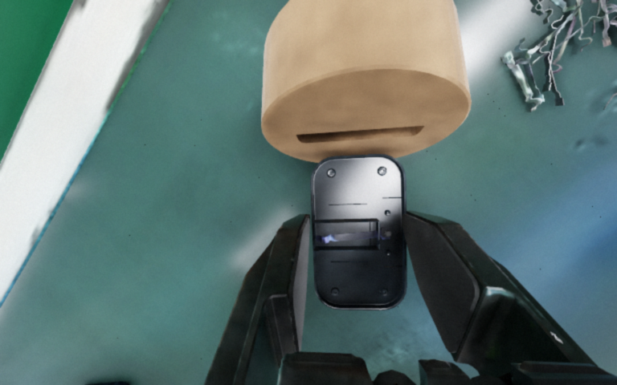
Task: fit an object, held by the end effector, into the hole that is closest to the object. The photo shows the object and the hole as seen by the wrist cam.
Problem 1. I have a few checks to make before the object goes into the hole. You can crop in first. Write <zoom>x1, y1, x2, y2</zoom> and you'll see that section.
<zoom>190, 40, 500, 350</zoom>
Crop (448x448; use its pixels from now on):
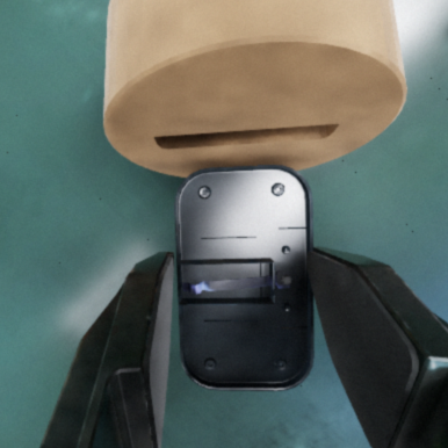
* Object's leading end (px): [240, 166]
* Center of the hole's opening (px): [242, 137]
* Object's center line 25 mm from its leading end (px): [242, 248]
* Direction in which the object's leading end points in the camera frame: [-0.04, -1.00, -0.08]
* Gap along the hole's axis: 1.8 mm
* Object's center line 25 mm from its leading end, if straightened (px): [244, 249]
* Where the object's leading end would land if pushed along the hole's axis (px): [240, 160]
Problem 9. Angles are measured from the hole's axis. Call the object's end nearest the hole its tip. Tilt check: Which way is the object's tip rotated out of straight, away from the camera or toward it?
The tip is rotated 16.0° toward the camera.
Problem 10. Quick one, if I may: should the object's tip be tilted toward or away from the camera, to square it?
Away
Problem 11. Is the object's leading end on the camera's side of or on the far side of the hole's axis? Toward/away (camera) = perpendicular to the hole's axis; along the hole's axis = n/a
Far side
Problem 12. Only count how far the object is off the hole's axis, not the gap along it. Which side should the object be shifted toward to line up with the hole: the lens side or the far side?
the lens side
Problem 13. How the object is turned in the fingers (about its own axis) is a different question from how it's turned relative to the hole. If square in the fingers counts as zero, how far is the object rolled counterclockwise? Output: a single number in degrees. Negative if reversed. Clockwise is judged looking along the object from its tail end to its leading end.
-0.3
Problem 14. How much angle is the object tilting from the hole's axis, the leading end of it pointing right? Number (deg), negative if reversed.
1.3
